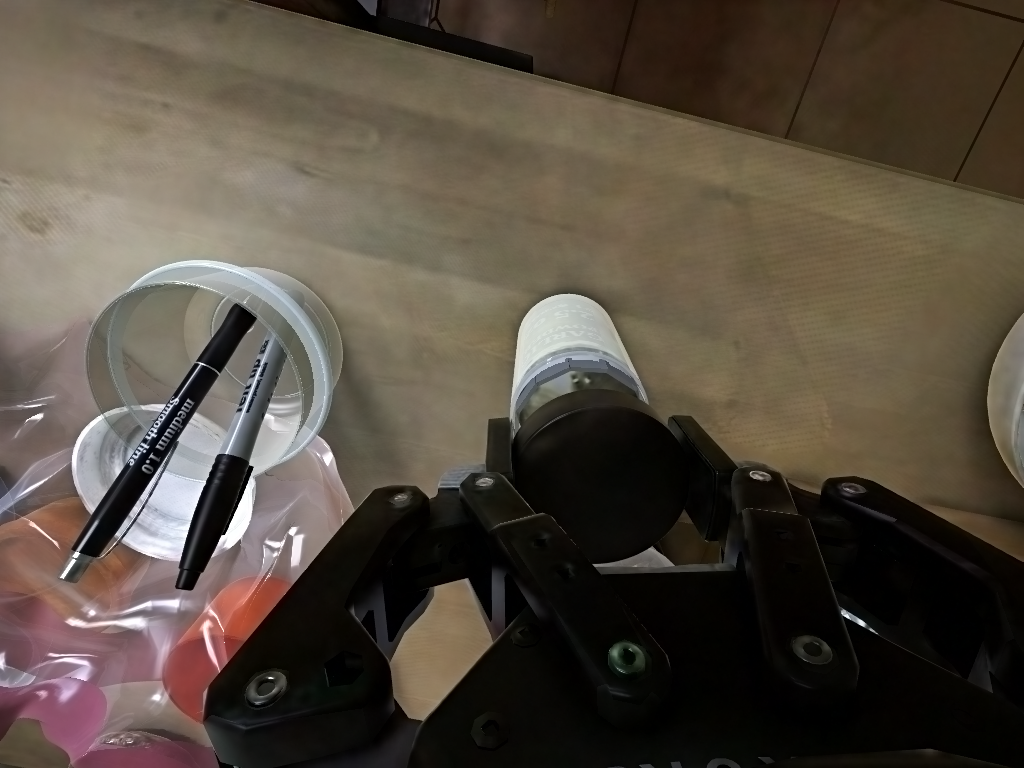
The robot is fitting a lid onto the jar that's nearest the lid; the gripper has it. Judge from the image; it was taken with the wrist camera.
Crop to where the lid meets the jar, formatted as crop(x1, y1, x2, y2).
crop(490, 320, 750, 580)
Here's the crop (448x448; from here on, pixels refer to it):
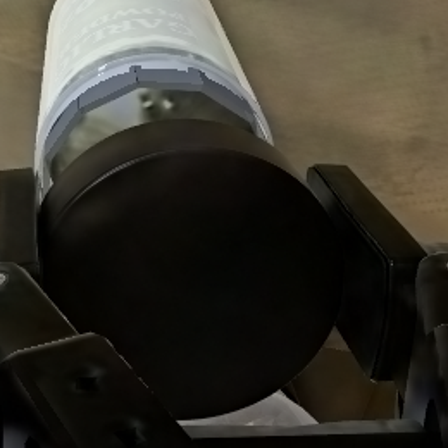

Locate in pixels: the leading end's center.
[176, 253]

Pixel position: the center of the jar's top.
[160, 193]

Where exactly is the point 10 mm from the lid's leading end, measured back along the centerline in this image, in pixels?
[187, 282]

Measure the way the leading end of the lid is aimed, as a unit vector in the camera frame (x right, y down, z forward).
[-0.04, -0.34, 0.94]

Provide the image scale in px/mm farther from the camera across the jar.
4.7

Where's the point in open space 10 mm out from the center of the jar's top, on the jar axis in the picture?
[165, 217]

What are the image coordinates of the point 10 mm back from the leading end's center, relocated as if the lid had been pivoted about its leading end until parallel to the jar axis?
[183, 283]

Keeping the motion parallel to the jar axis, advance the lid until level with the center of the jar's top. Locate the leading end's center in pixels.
[166, 212]

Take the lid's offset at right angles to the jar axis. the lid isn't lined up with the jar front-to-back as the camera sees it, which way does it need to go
forward, toward the camera

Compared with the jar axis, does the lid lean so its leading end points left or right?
Left

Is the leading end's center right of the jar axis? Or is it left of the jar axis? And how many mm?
0.4 mm right
